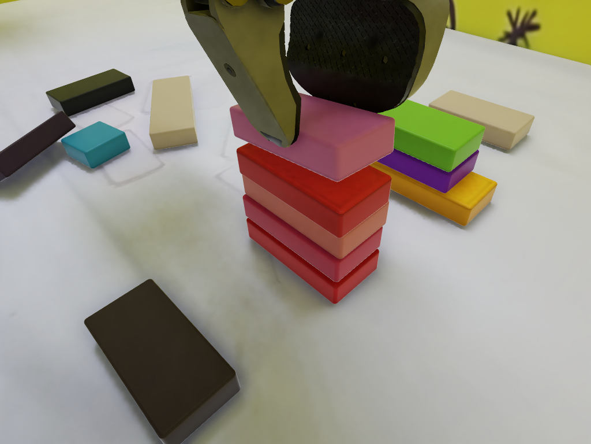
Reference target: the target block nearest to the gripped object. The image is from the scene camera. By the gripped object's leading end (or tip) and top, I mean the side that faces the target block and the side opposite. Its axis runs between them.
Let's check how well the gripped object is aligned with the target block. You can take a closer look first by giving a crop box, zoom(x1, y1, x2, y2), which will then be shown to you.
zoom(150, 20, 460, 330)
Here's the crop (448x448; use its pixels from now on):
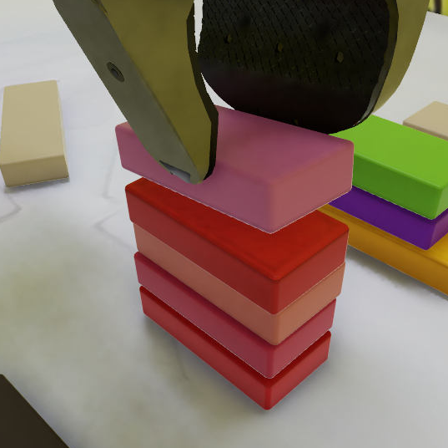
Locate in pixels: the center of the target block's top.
[230, 204]
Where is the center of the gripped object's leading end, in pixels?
[227, 179]
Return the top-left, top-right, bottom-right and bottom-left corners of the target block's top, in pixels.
[120, 185], [196, 147], [354, 225], [276, 281]
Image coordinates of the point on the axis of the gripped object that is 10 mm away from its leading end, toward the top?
[224, 142]
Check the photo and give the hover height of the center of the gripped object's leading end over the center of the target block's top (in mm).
7.7
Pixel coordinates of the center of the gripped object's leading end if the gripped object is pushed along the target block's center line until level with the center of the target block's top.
[228, 203]
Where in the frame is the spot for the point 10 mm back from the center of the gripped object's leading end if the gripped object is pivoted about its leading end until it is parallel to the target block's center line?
[226, 144]
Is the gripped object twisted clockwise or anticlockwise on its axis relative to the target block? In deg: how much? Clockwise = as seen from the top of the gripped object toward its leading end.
2 deg clockwise
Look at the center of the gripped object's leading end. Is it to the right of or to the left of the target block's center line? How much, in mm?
0.5 mm left
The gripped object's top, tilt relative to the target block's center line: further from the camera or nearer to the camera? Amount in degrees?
8 deg further
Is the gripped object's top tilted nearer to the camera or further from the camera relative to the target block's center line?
further
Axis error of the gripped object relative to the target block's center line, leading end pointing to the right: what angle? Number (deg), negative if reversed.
+3
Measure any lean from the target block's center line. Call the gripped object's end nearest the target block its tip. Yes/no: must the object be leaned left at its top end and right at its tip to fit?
no
